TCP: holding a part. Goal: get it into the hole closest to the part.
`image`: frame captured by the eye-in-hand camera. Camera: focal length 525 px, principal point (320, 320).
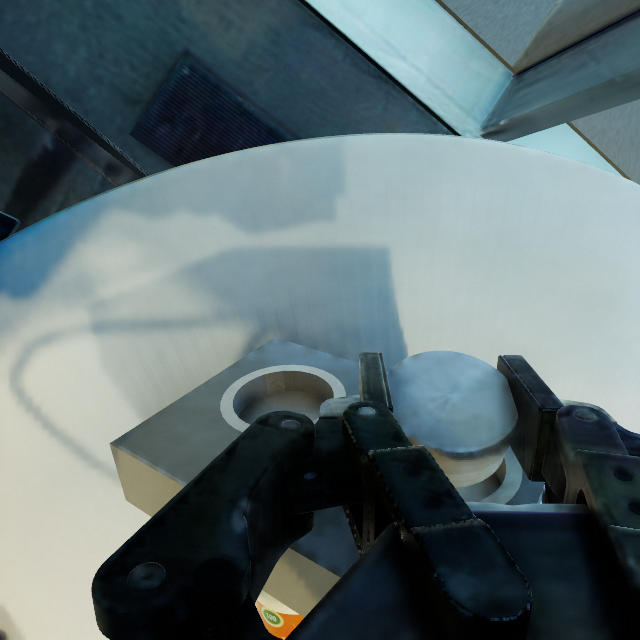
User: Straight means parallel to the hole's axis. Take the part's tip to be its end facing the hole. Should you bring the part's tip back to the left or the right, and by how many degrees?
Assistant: The right, 3°
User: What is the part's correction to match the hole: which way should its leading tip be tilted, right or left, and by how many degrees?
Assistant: Right, 3 degrees
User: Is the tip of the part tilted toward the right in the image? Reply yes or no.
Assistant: no
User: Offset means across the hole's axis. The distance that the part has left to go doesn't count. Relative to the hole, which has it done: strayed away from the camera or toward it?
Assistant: toward
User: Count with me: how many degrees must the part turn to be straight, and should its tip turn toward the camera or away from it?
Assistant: 13 degrees, toward the camera.
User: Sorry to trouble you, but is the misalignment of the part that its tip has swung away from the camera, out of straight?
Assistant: Yes
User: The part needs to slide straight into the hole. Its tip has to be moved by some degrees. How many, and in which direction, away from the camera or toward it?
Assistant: 13 degrees, toward the camera.
